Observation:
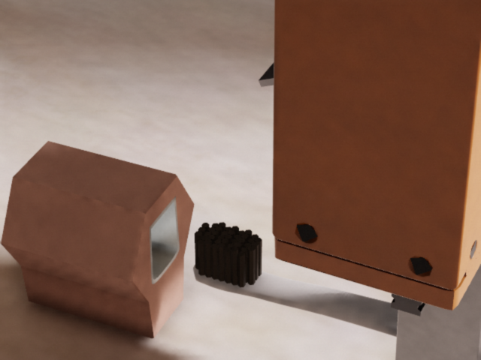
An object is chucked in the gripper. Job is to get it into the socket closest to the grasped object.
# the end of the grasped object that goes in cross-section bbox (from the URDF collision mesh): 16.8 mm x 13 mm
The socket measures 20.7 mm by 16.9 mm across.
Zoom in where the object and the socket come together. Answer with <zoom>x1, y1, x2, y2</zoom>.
<zoom>120, 80, 400, 360</zoom>
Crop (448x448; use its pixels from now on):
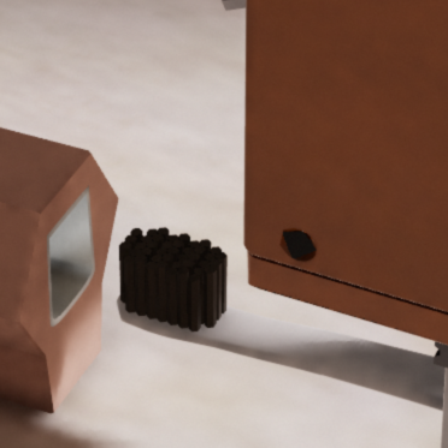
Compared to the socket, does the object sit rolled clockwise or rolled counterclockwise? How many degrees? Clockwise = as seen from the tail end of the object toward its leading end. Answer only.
1 degree clockwise
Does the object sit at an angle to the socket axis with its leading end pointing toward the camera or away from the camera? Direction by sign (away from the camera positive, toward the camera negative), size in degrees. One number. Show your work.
Leading end at (120, 269)
50 mm back along its center line: (365, 341)
If it were straight, that would be at (366, 338)
The difference has a component of 0.0 px toward the camera
At about 1.5 px/mm, that's 0.0 / 1.5 = 0.0 mm
Its tail end leans asin(0.0 / 50) = 0° that way
Final answer: 0
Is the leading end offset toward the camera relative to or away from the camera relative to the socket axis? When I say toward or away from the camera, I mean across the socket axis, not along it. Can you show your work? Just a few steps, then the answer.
Leading end at (120, 269), socket at (70, 258)
Gap along the axis ≈ 12.0 mm
Pushed straight in, it lands at (64, 254)
Its miss has a component of 7.6 px toward the camera
Scale that way ≈ 2.02 px/mm
Offset = 7.6 / 2.02 = 3.8 mm
Final answer: toward
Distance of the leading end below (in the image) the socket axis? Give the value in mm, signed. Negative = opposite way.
-0.4
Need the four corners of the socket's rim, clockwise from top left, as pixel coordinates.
(88, 191), (92, 275), (53, 325), (47, 240)
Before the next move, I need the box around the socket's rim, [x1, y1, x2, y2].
[47, 191, 92, 325]
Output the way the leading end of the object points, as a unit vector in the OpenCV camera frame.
[-0.90, -0.25, 0.35]
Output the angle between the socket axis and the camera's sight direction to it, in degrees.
67
